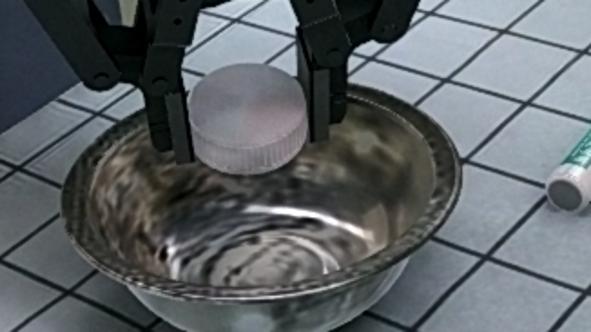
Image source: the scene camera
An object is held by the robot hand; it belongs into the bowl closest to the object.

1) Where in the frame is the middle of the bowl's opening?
[259, 173]
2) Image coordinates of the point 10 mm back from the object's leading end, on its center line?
[246, 111]
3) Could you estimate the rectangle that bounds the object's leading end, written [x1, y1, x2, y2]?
[189, 92, 306, 175]
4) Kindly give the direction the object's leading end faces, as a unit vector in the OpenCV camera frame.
[0.09, 0.68, 0.73]
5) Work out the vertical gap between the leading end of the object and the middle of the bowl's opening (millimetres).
5.5 mm
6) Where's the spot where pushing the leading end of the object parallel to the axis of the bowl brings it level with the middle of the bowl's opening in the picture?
[249, 145]
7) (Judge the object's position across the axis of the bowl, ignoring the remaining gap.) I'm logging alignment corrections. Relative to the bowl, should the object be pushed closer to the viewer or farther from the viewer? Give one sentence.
It should be pushed closer to the viewer.
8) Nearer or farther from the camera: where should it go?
nearer
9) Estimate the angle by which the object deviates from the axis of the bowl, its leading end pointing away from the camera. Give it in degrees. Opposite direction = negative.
+13
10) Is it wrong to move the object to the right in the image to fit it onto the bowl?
No
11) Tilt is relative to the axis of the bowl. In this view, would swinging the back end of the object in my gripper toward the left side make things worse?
No
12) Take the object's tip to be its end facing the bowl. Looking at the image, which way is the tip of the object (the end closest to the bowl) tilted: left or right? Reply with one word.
left
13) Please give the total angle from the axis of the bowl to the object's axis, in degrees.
13 degrees
